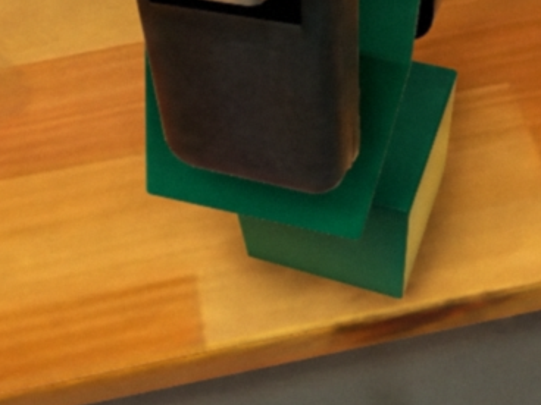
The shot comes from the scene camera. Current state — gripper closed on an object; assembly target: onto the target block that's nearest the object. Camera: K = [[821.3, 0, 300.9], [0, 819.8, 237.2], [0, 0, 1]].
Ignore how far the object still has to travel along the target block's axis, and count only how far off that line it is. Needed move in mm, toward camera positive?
-11 mm
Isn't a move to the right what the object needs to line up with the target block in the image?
Yes
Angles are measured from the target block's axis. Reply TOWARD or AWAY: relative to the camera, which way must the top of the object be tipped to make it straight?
TOWARD
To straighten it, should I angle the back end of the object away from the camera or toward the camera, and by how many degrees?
Toward the camera, 10 degrees
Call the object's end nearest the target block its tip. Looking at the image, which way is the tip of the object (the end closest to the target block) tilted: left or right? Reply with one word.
left
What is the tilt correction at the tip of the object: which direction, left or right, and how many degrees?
Right, 12°
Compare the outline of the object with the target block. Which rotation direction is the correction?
Clockwise
